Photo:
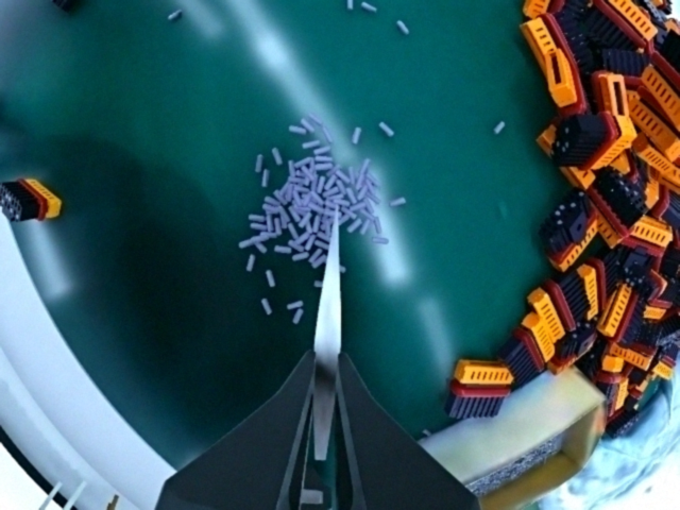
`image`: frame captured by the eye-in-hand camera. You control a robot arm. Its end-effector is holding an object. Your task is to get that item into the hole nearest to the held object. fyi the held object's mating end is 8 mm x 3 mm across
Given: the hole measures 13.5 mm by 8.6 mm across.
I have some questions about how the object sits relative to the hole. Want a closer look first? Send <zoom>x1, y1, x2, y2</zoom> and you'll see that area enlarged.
<zoom>250, 380, 380, 510</zoom>
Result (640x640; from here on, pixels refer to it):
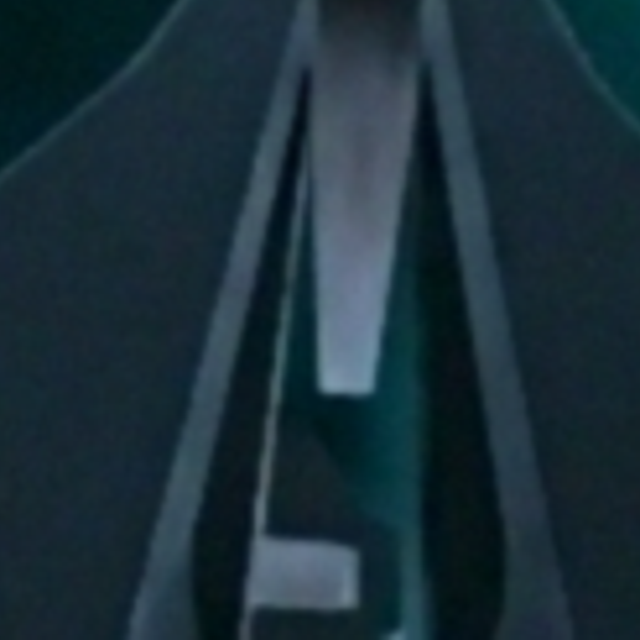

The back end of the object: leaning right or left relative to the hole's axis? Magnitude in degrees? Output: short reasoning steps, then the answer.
Leading end at [345, 387]
50 mm back along its center line: [366, 51]
If it were straight, that would be at [401, 20]
The difference has a component of 30.8 px left
At about 12.22 px/mm, that's 30.8 / 12.22 = 2.5 mm
Its back end leans asin(2.5 / 50) = 3° that way, so its leading end points right
Final answer: 3° left

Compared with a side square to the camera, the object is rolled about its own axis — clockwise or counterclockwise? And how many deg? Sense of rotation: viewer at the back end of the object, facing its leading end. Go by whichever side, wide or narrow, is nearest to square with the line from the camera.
1° counterclockwise

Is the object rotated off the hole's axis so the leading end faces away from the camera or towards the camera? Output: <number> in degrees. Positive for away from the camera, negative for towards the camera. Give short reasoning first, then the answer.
Leading end at [345, 387]
50 mm back along its center line: [366, 51]
If it were straight, that would be at [401, 20]
The difference has a component of 32.8 px towards the camera
At about 7.26 px/mm, that's 32.8 / 7.26 = 4.5 mm
Its back end leans asin(4.5 / 50) = 5° that way, so its leading end points away from the camera
Final answer: 5

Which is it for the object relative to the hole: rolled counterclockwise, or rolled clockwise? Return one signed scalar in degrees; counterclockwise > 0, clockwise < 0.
0

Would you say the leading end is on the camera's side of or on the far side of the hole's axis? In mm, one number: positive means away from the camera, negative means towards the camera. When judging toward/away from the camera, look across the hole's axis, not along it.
4.7

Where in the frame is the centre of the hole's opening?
[289, 572]

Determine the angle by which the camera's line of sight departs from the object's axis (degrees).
34

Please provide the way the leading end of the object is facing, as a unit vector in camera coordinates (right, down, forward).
[-0.07, 0.95, 0.30]

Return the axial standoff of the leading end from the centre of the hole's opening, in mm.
32.1

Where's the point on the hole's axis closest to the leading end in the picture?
[309, 417]

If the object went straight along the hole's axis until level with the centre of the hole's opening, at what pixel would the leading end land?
[321, 545]
